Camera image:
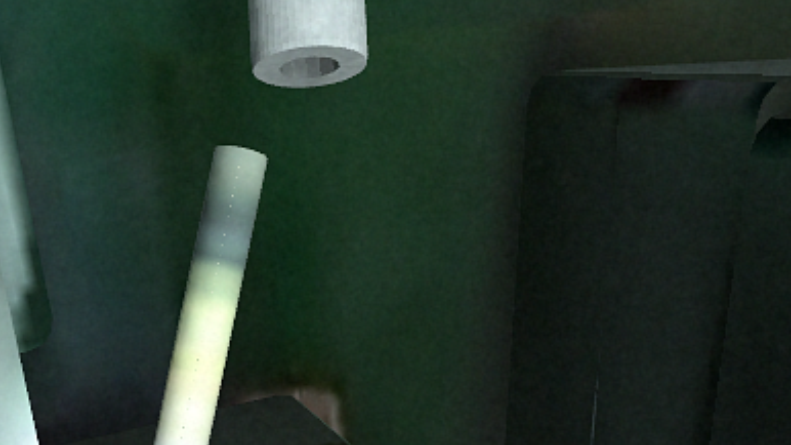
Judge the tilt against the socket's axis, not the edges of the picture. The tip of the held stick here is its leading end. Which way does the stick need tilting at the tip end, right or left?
Left

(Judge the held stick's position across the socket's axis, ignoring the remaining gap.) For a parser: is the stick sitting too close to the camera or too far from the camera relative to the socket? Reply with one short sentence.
It is too close to the camera.

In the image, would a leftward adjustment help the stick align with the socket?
No

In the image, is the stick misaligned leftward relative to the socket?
Yes

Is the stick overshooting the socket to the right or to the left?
left

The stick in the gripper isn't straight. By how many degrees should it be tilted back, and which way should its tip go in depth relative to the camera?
2°, tip away from the camera

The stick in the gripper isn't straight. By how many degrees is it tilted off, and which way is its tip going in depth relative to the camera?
2°, tip toward the camera

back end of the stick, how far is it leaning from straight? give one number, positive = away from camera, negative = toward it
+2°
